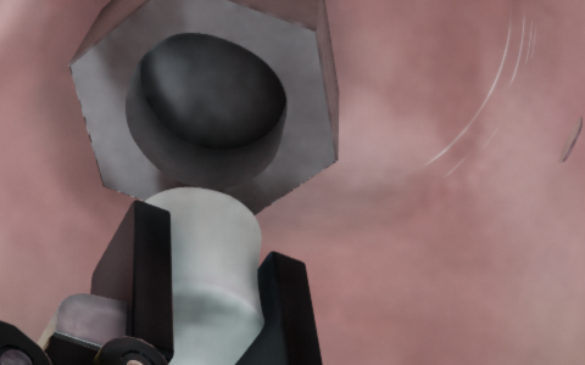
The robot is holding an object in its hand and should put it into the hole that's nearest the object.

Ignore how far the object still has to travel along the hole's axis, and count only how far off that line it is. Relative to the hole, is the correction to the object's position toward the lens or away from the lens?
Toward the lens

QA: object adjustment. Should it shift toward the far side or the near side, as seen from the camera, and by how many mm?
Near side, 20 mm

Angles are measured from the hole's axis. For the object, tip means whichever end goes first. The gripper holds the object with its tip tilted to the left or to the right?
The tip is tilted to the left.

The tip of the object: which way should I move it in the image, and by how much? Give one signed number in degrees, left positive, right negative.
-9°

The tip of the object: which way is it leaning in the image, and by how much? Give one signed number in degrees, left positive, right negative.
9°

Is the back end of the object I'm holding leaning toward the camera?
No.

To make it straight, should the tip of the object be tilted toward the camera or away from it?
The tip should be tilted 8° away from the camera.

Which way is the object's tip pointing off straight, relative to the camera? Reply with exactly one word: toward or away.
toward
